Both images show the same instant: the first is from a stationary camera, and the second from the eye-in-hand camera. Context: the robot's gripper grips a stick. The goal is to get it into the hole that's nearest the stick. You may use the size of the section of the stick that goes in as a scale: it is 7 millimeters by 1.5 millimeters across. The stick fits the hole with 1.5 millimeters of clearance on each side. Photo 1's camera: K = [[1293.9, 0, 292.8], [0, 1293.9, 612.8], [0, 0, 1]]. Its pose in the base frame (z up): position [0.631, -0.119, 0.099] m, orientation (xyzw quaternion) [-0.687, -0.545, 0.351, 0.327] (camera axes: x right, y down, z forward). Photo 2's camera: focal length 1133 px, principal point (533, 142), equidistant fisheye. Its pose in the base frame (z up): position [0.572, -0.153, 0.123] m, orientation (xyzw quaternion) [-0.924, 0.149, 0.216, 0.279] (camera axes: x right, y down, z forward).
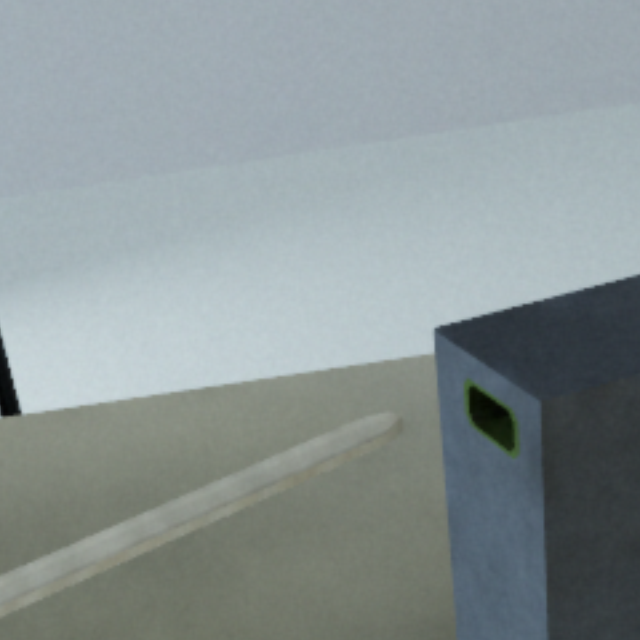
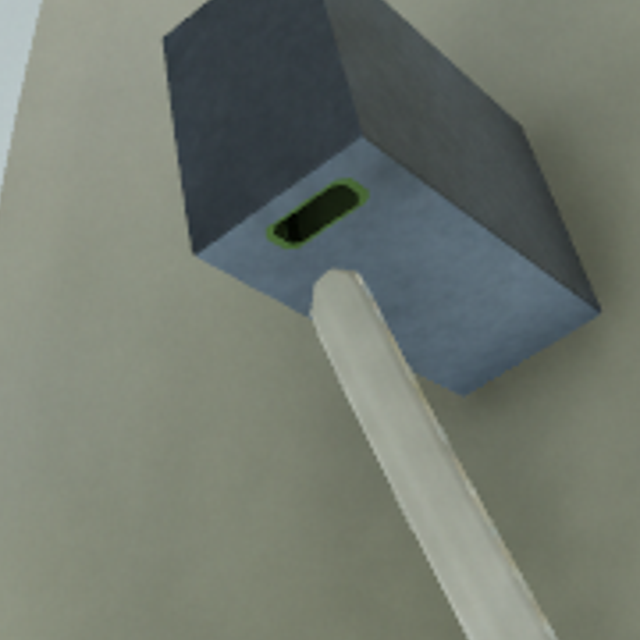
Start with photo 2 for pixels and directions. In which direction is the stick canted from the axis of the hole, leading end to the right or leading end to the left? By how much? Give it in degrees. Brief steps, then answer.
Leading end at (327, 278)
30 mm back along its center line: (455, 534)
If it were straight, that would be at (402, 553)
The difference has a component of 56.5 px to the right
At about 11.7 px/mm, that's 56.5 / 11.7 = 4.8 mm
Its back end leans asin(4.8 / 30) = 9° that way, so its leading end points to the left
Answer: 9 degrees left
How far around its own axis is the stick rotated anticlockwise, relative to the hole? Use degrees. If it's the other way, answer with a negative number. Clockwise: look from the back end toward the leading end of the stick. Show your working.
Across its leading end, its midline runs from (309, 296) to (344, 260)
Matched to the hole, that would run from (306, 295) to (347, 261)
So it's rolled about 8° anticlockwise
Answer: 8
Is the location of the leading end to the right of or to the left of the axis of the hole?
Left
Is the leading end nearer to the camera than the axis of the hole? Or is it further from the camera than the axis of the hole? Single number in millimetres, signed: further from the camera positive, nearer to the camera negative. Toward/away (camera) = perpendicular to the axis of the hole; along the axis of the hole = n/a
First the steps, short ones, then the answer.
Photo 2: leading end at (327, 278), hole at (316, 214)
Photo 1: leading end at (396, 420), hole at (490, 417)
Let g be the gap along the axis, d the offset away from photo 2's camera, and s the offset to the right in photo 2
s ≈ -0.6 mm
In photo 2 it looks 6.3 mm out along the axis: 0.78 g + 0.63 d = 6.3
In photo 1 it looks -2.2 mm across the axis (down is positive): 0.53 d + 0.84 s = -2.2
Solving: g = 10.7 mm, d = -3.2 mm
Answer: -3.2
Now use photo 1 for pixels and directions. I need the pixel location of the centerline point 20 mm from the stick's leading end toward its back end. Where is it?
(219, 499)
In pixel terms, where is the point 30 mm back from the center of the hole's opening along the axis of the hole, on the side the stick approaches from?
(215, 494)
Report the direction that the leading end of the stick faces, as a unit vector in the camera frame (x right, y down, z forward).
[0.86, -0.41, 0.29]
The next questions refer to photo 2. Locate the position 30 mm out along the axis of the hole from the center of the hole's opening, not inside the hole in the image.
(382, 460)
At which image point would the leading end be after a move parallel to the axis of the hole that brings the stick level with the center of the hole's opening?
(306, 197)
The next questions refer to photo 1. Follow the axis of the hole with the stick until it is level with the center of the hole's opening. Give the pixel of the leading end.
(494, 393)
